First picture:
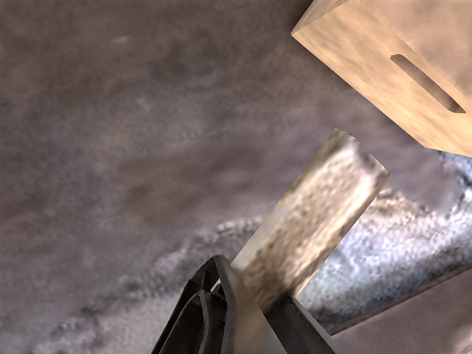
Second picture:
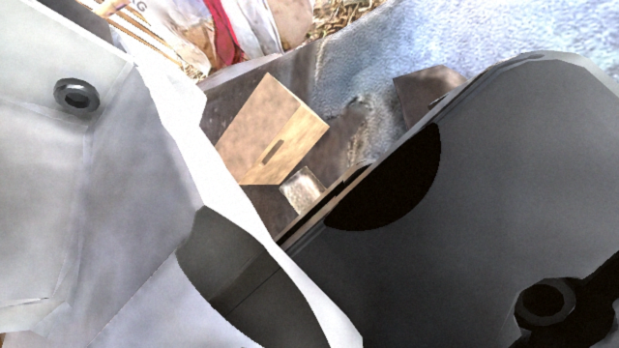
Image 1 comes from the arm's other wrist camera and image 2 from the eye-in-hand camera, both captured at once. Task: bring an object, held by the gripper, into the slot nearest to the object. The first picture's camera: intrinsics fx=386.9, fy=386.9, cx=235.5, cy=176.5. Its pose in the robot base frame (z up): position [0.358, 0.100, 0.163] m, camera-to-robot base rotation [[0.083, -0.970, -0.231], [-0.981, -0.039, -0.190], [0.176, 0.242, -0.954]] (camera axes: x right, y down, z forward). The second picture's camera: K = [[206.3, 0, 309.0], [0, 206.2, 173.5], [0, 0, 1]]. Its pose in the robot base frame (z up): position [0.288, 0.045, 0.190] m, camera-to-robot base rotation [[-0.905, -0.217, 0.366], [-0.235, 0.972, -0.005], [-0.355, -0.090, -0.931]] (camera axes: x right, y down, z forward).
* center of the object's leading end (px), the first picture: [365, 152]
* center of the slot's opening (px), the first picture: [428, 84]
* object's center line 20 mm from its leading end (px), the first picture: [316, 215]
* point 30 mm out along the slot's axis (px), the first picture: [351, 184]
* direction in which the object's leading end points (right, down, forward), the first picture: [0.60, -0.79, -0.07]
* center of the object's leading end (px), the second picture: [292, 177]
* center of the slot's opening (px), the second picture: [271, 153]
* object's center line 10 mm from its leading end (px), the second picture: [302, 189]
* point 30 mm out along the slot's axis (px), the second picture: [300, 186]
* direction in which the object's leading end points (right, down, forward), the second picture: [-0.62, -0.71, 0.32]
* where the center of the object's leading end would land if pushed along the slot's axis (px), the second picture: [272, 154]
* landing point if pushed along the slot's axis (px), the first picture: [419, 82]

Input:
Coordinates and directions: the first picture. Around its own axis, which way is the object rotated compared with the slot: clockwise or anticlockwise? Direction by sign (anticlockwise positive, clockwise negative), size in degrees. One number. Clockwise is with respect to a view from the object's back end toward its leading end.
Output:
-19.8

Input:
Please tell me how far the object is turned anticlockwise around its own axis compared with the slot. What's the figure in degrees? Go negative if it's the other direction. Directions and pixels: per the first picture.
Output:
-19.8

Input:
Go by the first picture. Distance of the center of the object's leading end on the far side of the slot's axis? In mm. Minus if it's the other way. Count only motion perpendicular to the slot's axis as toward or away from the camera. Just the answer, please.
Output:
1.8

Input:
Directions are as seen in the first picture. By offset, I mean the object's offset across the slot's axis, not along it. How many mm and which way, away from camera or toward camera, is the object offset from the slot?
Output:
1.8 mm away from the camera.

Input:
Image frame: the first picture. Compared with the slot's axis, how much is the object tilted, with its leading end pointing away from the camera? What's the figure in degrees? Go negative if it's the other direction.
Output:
1.3

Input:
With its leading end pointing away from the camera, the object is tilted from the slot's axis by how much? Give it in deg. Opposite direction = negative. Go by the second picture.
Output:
0.6
